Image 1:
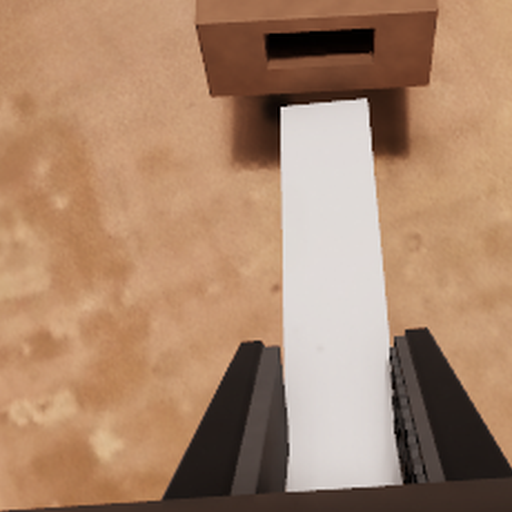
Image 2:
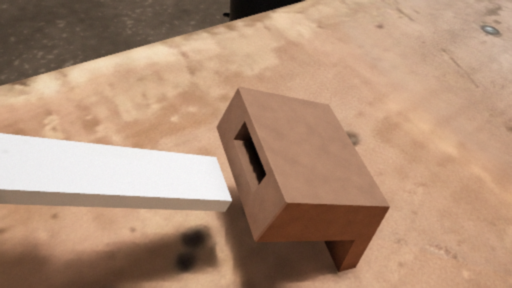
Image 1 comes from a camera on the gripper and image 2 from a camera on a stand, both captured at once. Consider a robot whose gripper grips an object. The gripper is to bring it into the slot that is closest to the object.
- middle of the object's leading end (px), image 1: (324, 112)
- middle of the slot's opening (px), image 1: (319, 49)
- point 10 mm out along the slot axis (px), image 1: (321, 80)
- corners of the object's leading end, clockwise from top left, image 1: (280, 107), (367, 98), (368, 117), (283, 125)
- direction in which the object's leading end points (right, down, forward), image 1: [-0.03, -0.88, 0.48]
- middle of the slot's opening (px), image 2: (248, 155)
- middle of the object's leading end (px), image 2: (220, 183)
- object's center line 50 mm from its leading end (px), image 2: (72, 172)
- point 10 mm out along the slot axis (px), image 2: (223, 153)
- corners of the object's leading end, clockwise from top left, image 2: (216, 157), (232, 200), (225, 211), (210, 168)
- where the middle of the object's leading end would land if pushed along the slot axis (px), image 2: (231, 184)
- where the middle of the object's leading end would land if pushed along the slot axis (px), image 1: (324, 98)
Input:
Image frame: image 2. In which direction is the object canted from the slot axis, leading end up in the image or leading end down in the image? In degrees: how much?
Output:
down, 1°
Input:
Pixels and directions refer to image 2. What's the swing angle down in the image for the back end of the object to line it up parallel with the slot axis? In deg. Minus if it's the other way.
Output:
1
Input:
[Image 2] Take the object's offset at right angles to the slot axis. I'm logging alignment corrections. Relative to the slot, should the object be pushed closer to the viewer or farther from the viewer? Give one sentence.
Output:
It should be pushed closer to the viewer.
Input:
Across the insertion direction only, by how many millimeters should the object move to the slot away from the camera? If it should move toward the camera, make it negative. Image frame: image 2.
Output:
-11 mm
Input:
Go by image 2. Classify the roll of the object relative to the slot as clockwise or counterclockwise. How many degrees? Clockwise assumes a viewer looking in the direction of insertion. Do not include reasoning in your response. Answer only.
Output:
counterclockwise, 3°
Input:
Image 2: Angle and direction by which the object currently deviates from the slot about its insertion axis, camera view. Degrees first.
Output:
3° counterclockwise
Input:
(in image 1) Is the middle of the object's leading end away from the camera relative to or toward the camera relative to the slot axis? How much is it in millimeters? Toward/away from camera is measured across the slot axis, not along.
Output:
away, 15 mm
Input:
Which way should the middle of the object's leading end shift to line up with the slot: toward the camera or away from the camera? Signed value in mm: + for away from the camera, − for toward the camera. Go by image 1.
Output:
-15
